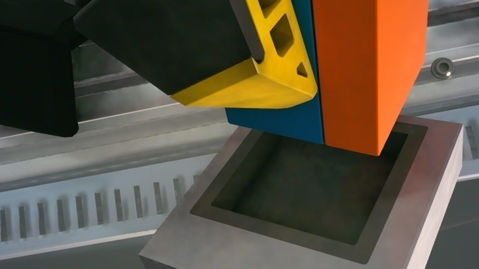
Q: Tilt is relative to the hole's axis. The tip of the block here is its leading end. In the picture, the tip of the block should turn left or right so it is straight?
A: right
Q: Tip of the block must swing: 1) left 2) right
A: 2
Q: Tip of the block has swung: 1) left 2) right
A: 1
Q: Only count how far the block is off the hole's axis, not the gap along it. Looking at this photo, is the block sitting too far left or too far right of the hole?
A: It's sitting too far right.
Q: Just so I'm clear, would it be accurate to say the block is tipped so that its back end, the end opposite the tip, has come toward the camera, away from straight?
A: Yes
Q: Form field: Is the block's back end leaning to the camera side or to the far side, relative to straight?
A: The back end leans 2° to the camera side.
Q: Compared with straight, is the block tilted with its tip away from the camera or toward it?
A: It's tilted with its tip away from the camera.
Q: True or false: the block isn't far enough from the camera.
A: False
